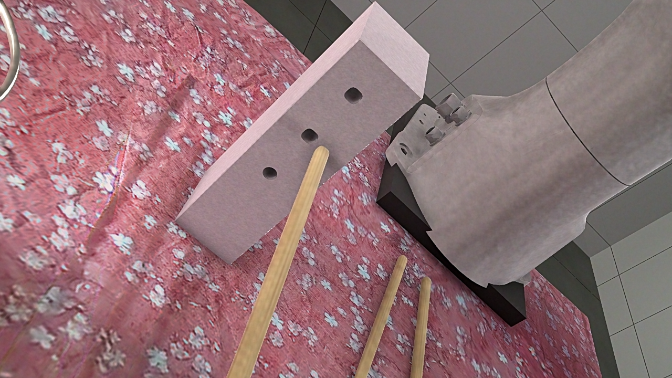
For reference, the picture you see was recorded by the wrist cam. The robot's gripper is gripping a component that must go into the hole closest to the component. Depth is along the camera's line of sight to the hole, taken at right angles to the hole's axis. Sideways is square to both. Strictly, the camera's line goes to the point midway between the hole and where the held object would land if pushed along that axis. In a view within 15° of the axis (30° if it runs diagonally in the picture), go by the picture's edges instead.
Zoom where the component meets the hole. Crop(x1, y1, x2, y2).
crop(270, 90, 370, 190)
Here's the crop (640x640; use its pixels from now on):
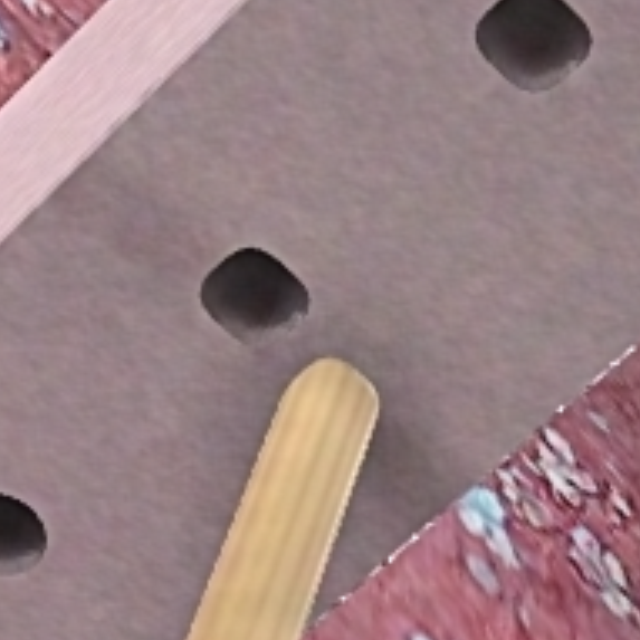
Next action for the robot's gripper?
Move the component 8.6 mm left and 2.3 mm toward the camera. Then slide it straight in.
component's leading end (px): [336, 388]
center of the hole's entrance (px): [254, 297]
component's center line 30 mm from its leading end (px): [263, 584]
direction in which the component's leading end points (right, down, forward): [0.16, -0.52, 0.84]
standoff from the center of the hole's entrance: 4.0 mm
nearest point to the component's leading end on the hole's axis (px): [244, 321]
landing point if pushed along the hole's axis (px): [346, 363]
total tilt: 1°
